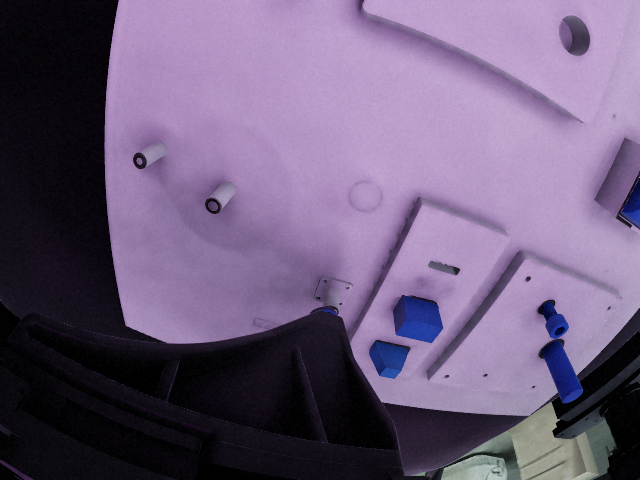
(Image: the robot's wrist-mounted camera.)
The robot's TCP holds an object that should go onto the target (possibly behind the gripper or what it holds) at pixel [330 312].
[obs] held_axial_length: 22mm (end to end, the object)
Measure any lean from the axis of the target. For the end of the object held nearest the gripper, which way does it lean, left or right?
right

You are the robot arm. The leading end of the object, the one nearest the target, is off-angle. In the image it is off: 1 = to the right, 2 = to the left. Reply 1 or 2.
2

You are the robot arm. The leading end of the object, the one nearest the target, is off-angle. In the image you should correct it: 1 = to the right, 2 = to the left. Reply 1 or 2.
1

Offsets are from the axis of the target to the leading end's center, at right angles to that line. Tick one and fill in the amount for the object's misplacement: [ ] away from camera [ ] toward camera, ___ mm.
Toward camera, 2.9 mm

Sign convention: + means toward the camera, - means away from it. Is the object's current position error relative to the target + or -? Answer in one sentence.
The error is +.

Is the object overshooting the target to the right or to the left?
left

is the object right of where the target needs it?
no
